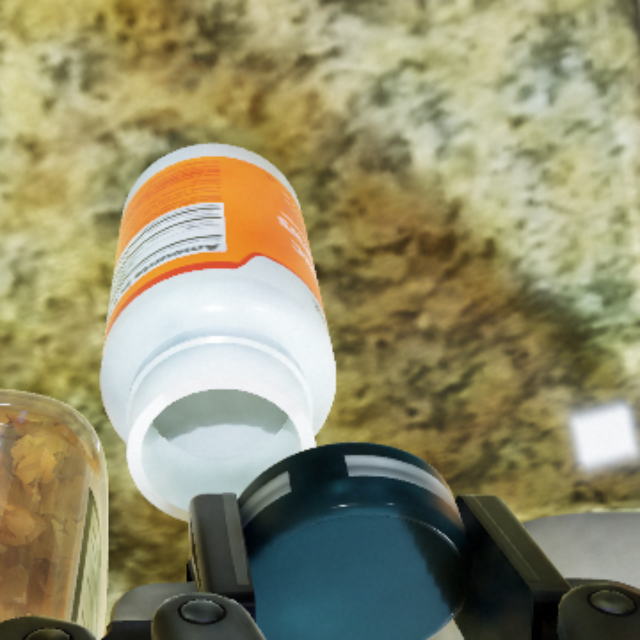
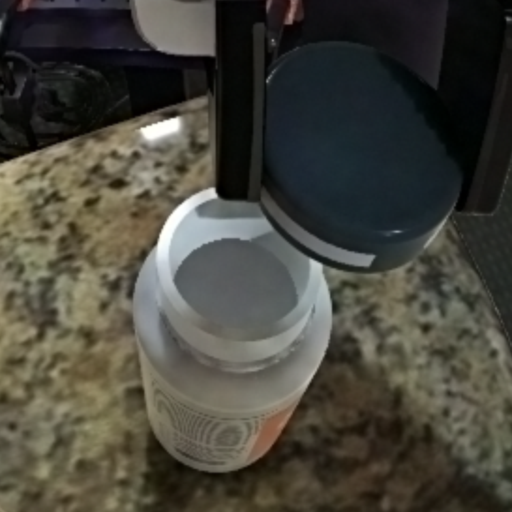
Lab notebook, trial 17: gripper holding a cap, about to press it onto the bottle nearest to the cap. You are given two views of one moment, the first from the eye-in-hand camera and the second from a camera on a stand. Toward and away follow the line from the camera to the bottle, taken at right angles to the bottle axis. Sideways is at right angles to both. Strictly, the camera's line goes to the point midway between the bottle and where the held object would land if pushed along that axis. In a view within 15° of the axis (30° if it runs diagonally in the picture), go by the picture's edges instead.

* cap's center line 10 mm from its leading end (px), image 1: (350, 573)
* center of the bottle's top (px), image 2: (239, 258)
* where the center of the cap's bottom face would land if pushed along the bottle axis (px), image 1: (324, 436)
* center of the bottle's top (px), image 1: (221, 455)
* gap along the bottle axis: 25.3 mm
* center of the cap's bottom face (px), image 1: (341, 527)

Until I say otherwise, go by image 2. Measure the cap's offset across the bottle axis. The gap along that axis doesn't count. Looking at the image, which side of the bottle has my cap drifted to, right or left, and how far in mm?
Right, 17.6 mm

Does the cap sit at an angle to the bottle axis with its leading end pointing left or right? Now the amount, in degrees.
2.4° left
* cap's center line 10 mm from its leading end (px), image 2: (357, 141)

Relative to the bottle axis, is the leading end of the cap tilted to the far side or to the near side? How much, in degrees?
3.1° to the far side

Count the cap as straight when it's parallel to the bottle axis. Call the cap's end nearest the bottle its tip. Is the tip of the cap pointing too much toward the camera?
No
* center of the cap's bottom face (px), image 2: (346, 172)
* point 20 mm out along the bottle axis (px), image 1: (224, 526)
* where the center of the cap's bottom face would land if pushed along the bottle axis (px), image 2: (326, 242)
